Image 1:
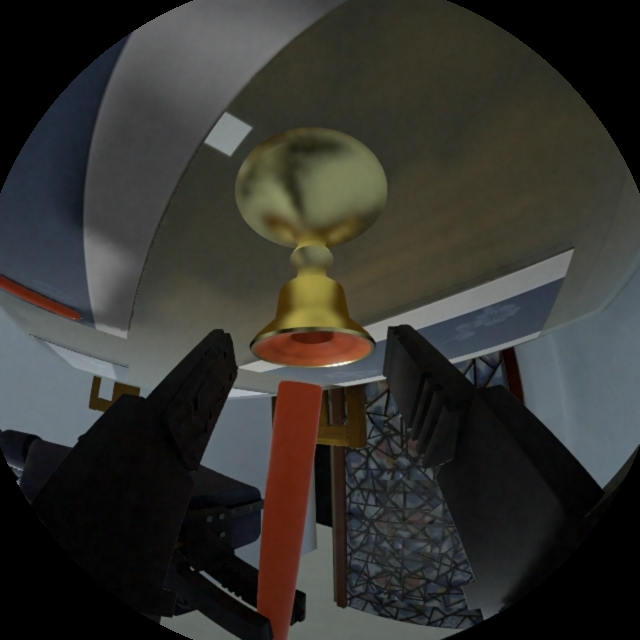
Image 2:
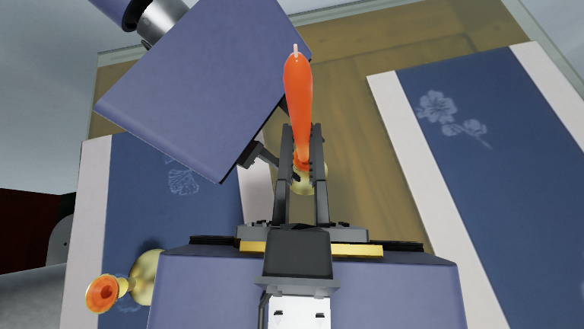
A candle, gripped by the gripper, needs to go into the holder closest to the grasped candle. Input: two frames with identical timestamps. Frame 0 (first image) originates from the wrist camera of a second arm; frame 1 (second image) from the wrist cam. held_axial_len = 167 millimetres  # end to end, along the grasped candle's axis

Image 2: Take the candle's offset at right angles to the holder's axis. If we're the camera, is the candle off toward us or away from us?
toward us
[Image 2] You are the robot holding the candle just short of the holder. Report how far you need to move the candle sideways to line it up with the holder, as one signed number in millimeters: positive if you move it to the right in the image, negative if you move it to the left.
+3.1 mm
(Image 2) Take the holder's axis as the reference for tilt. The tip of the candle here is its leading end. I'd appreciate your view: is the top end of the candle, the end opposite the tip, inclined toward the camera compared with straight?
Yes
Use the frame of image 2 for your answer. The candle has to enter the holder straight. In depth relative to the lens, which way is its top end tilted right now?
Toward the lens
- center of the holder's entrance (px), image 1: (312, 353)
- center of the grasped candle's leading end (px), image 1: (301, 383)
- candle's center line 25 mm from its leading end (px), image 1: (289, 475)
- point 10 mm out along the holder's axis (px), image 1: (313, 389)
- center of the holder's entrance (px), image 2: (306, 158)
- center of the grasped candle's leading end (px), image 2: (303, 157)
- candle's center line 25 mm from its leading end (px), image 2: (303, 152)
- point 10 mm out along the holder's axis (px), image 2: (306, 155)
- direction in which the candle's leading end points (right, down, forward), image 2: [0.07, 0.14, 0.99]
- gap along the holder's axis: 8.7 mm
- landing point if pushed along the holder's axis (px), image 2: (303, 159)
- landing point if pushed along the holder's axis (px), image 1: (300, 352)
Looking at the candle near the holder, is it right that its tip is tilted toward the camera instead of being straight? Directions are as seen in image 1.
Yes
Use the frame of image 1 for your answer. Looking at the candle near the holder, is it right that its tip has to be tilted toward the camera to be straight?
No
